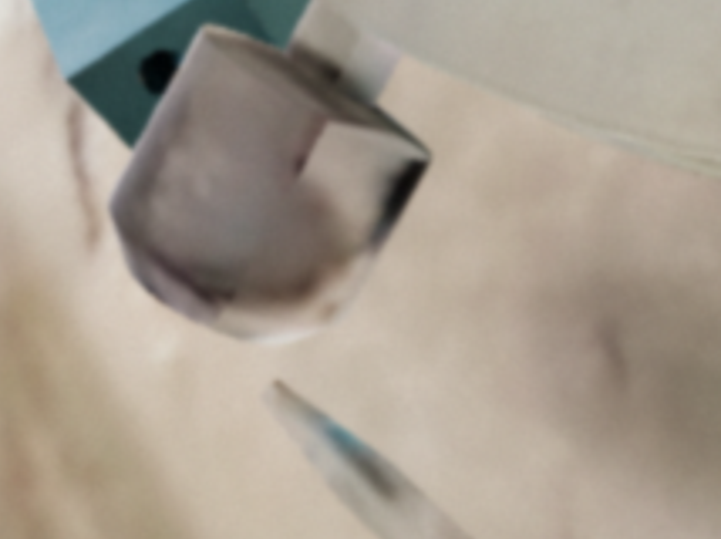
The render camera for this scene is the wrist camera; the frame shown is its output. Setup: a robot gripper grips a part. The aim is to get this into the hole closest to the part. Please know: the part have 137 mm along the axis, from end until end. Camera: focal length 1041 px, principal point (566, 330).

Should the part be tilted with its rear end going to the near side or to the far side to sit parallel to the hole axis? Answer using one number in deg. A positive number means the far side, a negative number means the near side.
-14.1
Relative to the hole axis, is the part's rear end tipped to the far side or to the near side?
Far side
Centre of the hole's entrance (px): (164, 73)
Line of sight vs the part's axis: 61.5 degrees
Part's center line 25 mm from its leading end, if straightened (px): (332, 516)
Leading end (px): (270, 390)
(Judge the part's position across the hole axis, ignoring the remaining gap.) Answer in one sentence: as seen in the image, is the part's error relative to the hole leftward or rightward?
Its error is leftward.
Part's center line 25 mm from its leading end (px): (389, 502)
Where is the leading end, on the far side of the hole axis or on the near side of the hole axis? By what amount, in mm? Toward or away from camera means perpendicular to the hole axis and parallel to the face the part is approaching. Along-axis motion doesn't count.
Far side, 6.1 mm
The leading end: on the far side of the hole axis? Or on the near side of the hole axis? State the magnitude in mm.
Far side, 6.1 mm
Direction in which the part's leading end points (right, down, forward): [-0.74, -0.59, 0.32]
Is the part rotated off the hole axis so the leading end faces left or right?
Left
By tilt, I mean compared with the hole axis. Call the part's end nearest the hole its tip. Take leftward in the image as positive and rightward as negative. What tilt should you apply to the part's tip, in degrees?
-17.0°
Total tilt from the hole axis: 22.0 degrees
